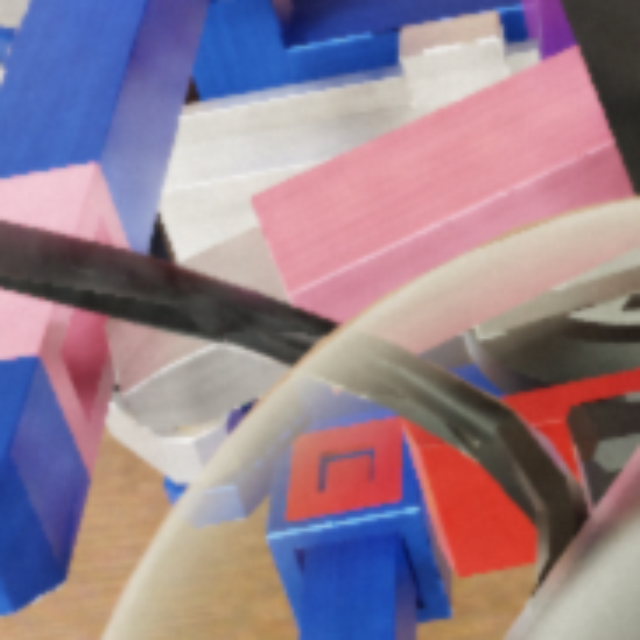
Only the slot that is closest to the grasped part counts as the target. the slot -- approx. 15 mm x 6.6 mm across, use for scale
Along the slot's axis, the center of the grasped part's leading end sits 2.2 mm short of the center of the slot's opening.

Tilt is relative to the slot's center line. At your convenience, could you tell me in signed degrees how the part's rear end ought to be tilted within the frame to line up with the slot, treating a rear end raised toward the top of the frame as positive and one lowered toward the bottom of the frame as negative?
-15°
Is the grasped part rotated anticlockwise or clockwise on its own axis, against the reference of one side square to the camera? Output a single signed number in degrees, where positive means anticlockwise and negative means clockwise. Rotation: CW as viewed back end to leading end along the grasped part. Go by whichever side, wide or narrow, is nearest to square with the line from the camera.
35
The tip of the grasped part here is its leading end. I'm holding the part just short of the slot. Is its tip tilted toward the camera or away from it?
Toward the camera.
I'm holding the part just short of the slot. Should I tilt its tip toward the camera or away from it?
Away from the camera.
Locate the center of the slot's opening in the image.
[93, 315]
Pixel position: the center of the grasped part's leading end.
[120, 375]
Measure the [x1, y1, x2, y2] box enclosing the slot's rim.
[59, 215, 122, 423]
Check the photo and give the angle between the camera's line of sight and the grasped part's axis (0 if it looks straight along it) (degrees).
83
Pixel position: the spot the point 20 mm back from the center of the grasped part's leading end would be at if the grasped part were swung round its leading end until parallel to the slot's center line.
[390, 325]
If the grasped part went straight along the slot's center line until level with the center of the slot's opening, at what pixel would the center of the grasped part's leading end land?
[91, 380]
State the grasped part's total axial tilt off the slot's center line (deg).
18
